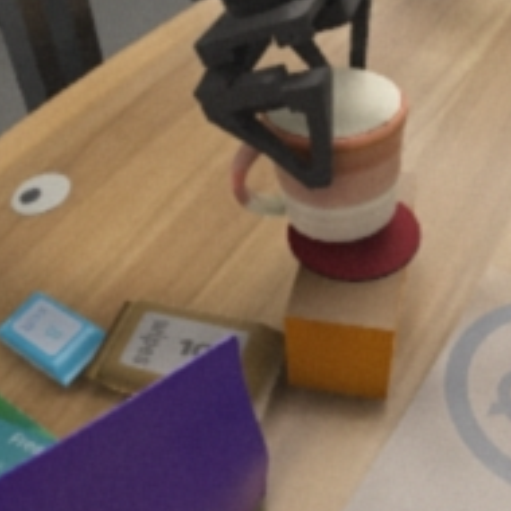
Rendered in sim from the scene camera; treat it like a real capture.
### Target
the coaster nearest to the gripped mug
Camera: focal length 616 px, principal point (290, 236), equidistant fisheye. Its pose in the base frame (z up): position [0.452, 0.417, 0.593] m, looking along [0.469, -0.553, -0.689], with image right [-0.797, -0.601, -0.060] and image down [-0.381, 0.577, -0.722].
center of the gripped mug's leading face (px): (340, 204)
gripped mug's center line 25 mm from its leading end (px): (338, 175)
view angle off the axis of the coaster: 47°
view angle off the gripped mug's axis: 50°
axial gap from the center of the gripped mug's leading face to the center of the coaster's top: 13 mm
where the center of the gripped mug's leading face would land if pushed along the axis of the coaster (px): (340, 219)
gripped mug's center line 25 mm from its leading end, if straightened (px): (340, 175)
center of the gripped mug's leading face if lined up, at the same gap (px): (354, 215)

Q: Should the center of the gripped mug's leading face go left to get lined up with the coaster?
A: no

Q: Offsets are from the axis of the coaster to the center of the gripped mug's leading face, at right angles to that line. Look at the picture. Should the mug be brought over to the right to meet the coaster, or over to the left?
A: right

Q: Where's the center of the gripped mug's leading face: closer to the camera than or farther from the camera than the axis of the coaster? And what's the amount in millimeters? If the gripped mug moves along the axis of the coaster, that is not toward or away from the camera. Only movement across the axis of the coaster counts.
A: Unclear from this view: somewhere between 1 mm farther and 12 mm farther. A closer look or another angle would help.

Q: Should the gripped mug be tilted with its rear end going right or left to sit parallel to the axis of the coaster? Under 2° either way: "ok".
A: right

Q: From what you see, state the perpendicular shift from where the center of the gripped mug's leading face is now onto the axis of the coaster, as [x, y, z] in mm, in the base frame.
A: [-13.3, 3.9, 0.0]

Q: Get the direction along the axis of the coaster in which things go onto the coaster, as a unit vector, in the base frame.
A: [0.00, 0.00, -1.00]

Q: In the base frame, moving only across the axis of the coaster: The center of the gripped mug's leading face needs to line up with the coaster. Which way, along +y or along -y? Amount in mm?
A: Hard to tell from this view: probably between 4 mm -y and 6 mm +y. A closer look or another angle would help.

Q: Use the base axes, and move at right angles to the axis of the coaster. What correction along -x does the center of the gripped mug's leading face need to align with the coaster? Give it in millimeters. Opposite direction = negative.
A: 13
